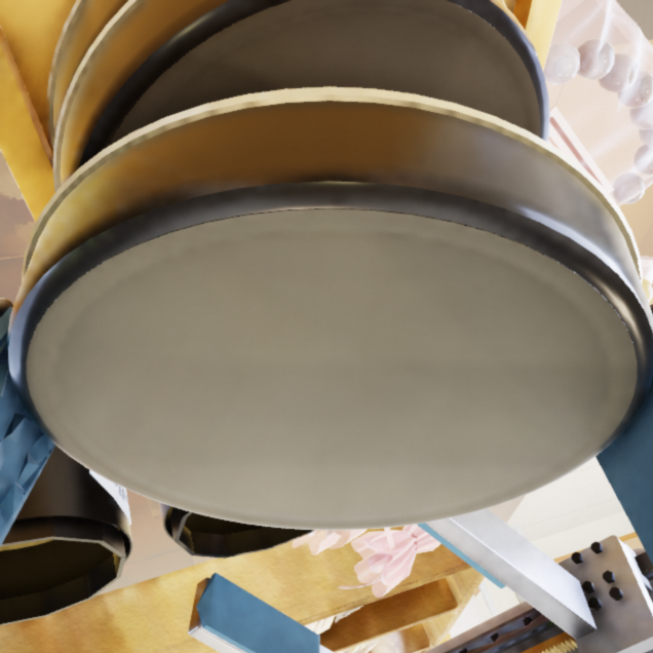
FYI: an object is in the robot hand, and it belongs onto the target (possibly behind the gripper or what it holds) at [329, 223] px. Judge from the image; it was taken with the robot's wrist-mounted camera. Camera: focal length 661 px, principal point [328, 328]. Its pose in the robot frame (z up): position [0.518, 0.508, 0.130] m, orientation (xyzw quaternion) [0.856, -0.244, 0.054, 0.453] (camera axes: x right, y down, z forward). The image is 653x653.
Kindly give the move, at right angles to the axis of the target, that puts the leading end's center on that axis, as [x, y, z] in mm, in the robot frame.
[5.8, -1.8, 0.0]
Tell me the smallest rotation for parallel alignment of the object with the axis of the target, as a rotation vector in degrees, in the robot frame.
[7, 17, 0]
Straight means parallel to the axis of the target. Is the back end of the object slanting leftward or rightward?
It slants leftward.
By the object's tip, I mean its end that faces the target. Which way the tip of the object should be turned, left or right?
It should be turned to the left.
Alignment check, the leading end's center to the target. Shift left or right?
Right
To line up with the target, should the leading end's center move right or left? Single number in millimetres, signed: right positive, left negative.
6.0
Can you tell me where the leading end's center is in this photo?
[331, 344]
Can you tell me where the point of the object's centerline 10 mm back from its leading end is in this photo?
[330, 420]
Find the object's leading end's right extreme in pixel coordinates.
[640, 291]
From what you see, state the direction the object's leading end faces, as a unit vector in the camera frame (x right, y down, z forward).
[0.01, -0.79, 0.61]
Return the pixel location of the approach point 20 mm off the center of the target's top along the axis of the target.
[384, 336]
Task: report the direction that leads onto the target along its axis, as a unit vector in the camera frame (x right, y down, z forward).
[-0.31, -0.75, 0.58]
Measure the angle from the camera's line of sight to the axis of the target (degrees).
46 deg
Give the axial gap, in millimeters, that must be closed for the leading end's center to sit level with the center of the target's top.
18.8 mm
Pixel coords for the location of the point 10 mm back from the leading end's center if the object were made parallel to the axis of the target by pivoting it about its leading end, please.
[360, 415]
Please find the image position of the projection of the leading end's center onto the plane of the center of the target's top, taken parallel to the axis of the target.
[286, 236]
